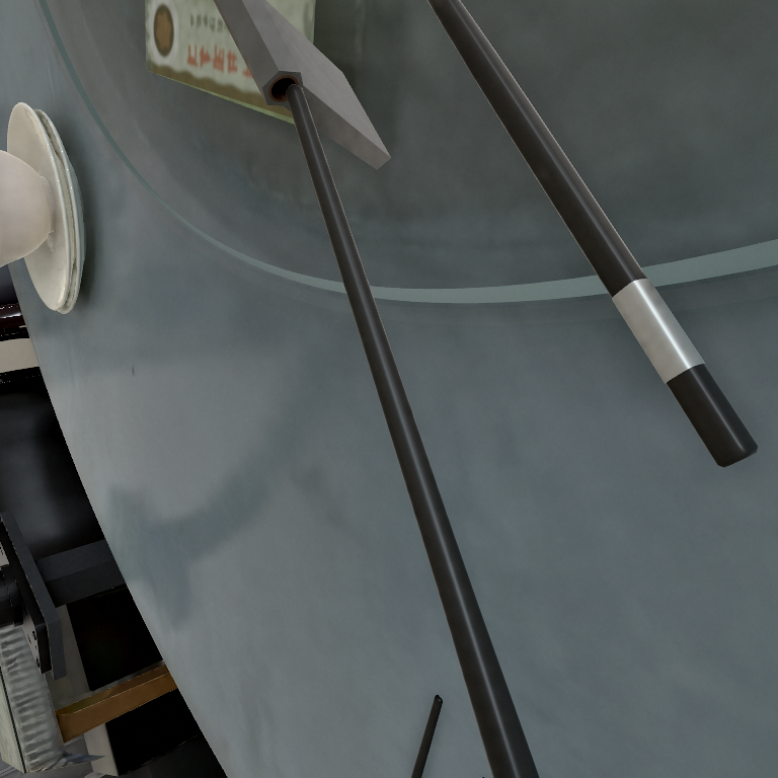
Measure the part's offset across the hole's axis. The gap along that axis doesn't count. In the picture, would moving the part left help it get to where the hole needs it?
Yes
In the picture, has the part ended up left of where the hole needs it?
No
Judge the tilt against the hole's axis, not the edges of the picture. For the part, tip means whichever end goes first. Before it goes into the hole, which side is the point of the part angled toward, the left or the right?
It's angled toward the right.
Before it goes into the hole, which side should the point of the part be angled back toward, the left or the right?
It should be angled back toward the left.
